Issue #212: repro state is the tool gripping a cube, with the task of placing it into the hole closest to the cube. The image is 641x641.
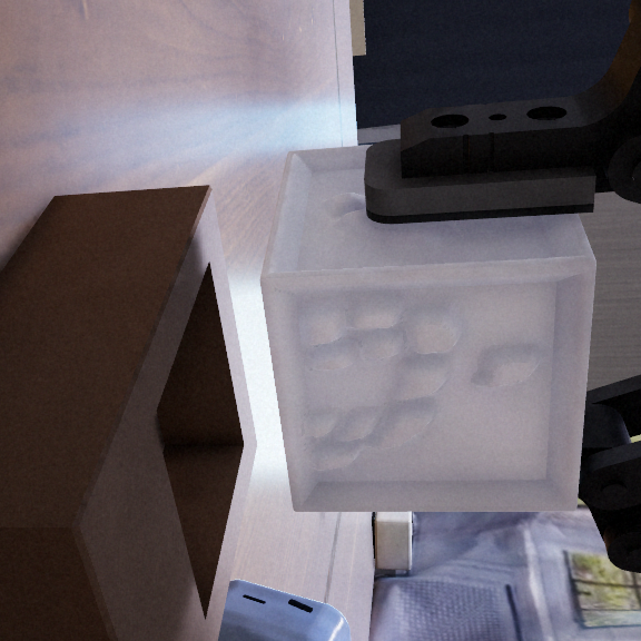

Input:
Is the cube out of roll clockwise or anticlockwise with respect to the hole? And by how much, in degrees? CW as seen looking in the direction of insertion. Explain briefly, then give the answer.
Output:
Across its leading end, its midline runs from [274, 206] to [303, 425]
Matched to the hole, that would run from [274, 207] to [303, 424]
So it's rolled about 1° clockwise
Final answer: 1° clockwise
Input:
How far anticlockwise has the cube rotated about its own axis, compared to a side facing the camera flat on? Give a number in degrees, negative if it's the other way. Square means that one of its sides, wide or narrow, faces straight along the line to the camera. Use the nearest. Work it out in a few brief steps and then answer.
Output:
Across its leading end, its midline runs from [274, 206] to [303, 425]
Square to the camera, that would run from [284, 193] to [295, 455]
So it's rolled about 33° anticlockwise
Final answer: +33
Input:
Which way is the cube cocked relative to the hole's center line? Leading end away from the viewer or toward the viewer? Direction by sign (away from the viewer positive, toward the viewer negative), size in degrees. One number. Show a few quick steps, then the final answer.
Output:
If it were straight, the cube would be seen about 81° from end-on
It's seen about 83° from end-on
Its rear end leans 83 - 81 = 2° away from the viewer, so its leading end points toward the viewer
Final answer: -2
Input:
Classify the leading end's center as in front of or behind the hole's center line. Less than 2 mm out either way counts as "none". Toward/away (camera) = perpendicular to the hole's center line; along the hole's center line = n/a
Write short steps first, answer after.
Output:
Leading end at [290, 324], hole at [207, 433]
Gap along the axis ≈ 19.8 mm
Pushed straight in, it lands at [195, 327]
Its miss has a component of 9.7 px toward the viewer
Scale that way ≈ 1.18 px/mm
Offset = 9.7 / 1.18 = 8.2 mm
Final answer: in front
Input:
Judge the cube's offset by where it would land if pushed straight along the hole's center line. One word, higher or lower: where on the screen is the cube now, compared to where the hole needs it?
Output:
higher
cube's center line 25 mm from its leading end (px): [415, 318]
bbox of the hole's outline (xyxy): [153, 259, 244, 621]
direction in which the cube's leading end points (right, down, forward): [-0.98, 0.04, 0.20]
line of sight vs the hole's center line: 76°
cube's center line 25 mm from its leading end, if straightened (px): [415, 319]
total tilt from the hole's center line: 1°
